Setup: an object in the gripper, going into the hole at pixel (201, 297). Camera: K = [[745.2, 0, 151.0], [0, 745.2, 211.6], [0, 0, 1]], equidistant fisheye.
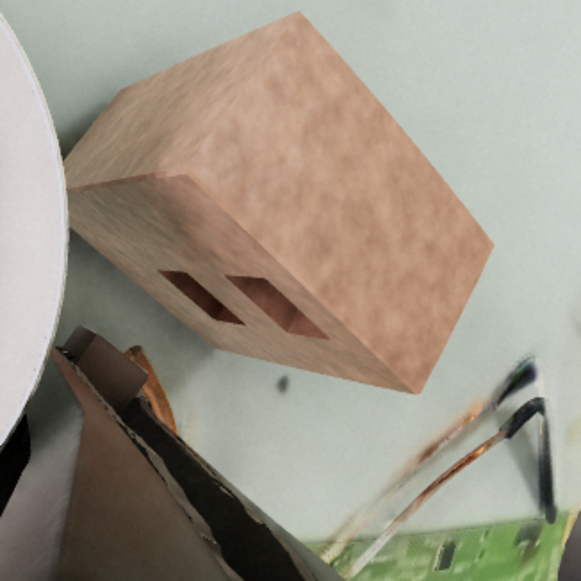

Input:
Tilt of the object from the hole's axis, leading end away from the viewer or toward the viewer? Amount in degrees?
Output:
4° toward
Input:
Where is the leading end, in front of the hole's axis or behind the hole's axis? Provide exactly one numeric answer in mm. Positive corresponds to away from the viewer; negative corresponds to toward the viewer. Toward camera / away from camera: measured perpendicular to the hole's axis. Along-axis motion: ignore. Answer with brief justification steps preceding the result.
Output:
Leading end at (115, 348), hole at (201, 297)
Gap along the axis ≈ 16.3 mm
Pushed straight in, it lands at (170, 269)
Its miss has a component of 6.2 px toward the viewer
Scale that way ≈ 1.47 px/mm
Offset = 6.2 / 1.47 = 4.2 mm
Answer: -4.2
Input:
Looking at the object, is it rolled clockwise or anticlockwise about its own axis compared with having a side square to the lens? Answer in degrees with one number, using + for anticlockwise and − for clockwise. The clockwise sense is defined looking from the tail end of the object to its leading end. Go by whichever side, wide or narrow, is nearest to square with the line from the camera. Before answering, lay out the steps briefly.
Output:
Across its leading end, its midline runs from (87, 327) to (141, 369)
Square to the camera, that would run from (85, 325) to (145, 370)
So it's rolled about 26° clockwise
Answer: -26
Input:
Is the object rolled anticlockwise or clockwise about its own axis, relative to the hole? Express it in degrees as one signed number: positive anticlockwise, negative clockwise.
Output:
-3
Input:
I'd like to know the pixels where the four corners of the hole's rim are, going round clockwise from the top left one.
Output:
(155, 269), (186, 272), (247, 325), (214, 320)
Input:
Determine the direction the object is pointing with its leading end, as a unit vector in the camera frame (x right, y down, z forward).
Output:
[0.59, -0.77, 0.23]
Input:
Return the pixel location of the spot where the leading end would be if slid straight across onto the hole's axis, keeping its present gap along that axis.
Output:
(148, 375)
